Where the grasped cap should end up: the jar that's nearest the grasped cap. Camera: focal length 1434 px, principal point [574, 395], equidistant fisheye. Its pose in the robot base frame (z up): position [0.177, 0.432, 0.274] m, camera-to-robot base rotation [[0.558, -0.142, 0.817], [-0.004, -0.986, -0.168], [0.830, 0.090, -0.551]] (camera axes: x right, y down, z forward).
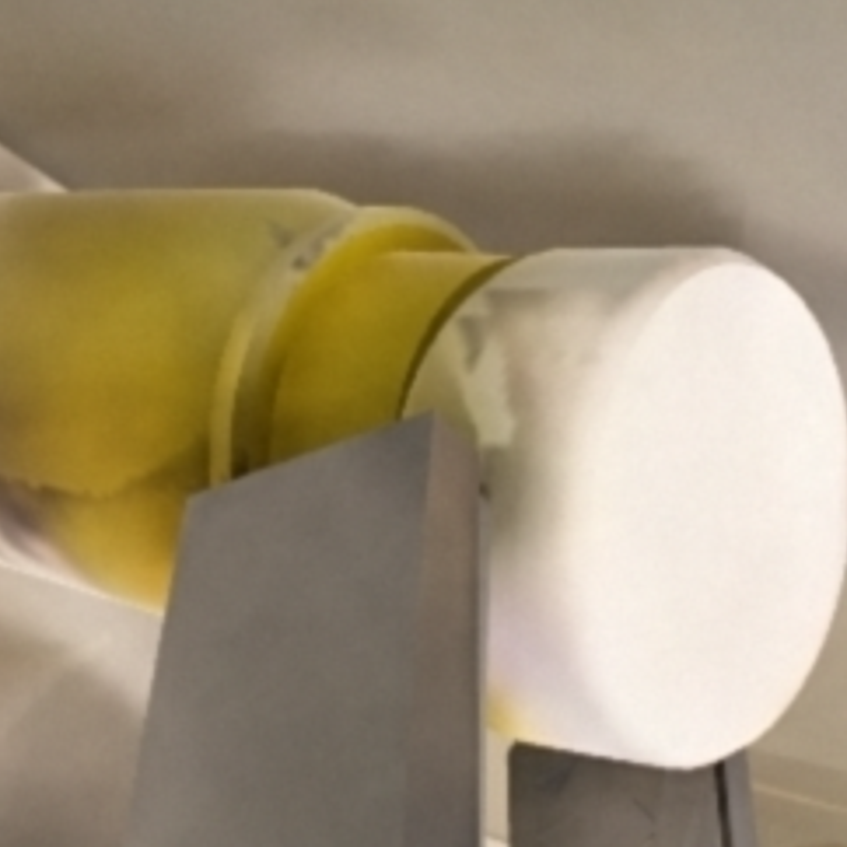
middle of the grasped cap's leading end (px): [554, 496]
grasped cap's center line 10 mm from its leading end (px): [684, 506]
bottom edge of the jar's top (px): [488, 637]
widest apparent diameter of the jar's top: 382 px
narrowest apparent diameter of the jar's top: 223 px
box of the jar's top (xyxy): [390, 256, 617, 636]
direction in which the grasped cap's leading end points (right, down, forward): [-0.79, -0.02, 0.62]
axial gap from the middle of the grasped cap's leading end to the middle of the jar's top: 5 mm
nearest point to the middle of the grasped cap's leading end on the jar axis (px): [580, 456]
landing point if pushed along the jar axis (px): [489, 485]
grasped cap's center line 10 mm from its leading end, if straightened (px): [690, 517]

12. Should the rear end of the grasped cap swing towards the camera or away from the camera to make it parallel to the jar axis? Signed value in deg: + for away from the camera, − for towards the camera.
5

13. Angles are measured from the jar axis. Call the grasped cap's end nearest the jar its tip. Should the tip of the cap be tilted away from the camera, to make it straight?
No

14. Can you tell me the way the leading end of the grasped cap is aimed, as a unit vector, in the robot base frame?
[0.07, -0.08, -0.99]

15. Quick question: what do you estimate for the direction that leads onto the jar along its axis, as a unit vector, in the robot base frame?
[0.00, 0.00, -1.00]

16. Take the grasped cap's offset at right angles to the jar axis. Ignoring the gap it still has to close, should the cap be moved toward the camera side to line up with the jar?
No

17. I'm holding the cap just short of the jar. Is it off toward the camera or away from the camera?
It's off toward the camera.

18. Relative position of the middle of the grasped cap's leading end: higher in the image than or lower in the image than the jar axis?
lower

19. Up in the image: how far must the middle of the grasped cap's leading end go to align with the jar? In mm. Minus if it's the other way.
3

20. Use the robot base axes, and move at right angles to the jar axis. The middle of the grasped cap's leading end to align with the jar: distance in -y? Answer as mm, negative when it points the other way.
-2

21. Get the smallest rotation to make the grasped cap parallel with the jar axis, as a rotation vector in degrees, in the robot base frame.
[5, 4, 0]

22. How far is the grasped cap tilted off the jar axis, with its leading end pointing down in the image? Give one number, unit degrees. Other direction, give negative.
3

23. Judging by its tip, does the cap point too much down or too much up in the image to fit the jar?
down
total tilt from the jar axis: 6 degrees
